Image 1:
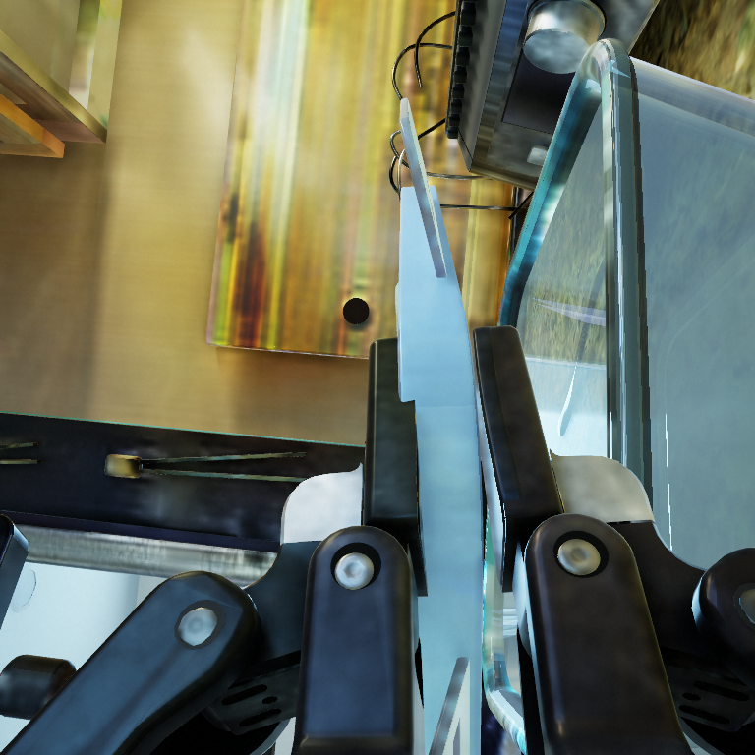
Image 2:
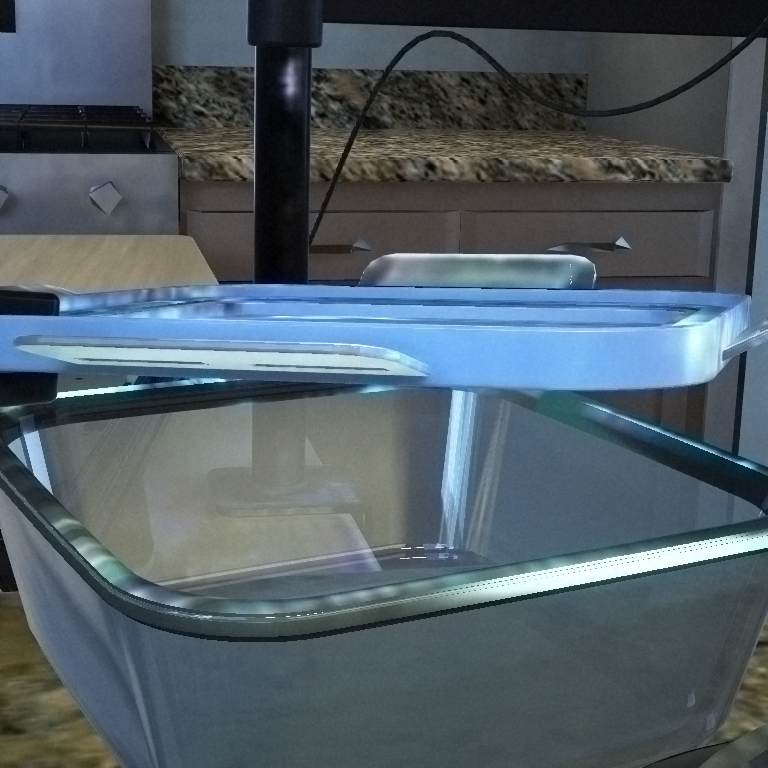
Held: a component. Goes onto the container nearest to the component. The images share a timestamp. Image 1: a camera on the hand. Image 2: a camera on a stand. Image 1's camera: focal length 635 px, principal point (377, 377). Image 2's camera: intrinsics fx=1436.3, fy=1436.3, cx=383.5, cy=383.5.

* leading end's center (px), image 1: (450, 500)
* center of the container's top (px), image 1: (524, 431)
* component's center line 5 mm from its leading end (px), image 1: (433, 500)
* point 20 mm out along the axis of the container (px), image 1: (456, 424)
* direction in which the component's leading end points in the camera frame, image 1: [1.00, -0.04, -0.06]
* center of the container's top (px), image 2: (365, 448)
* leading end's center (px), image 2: (379, 346)
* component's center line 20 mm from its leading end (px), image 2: (379, 265)
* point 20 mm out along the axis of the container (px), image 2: (367, 365)
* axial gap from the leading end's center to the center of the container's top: 19.3 mm
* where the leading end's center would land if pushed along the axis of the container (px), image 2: (377, 421)
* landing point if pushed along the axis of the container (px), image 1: (513, 506)
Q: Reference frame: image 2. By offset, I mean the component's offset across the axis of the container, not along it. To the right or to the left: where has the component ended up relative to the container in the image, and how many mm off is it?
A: To the right, 2.7 mm
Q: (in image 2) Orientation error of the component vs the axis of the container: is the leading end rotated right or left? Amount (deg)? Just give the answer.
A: right, 1°
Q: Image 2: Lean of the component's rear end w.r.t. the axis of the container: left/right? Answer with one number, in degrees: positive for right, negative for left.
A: -1
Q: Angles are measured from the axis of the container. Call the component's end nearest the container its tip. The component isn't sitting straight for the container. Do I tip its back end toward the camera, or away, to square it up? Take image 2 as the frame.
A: Toward
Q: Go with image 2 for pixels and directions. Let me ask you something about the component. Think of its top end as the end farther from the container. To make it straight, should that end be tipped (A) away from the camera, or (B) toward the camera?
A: B
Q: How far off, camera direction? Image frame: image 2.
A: 24.3 mm too far from the camera.
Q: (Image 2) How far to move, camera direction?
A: 24.3 mm toward the camera.
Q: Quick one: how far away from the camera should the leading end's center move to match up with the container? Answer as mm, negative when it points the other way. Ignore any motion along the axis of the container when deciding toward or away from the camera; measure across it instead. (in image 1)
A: -9.4
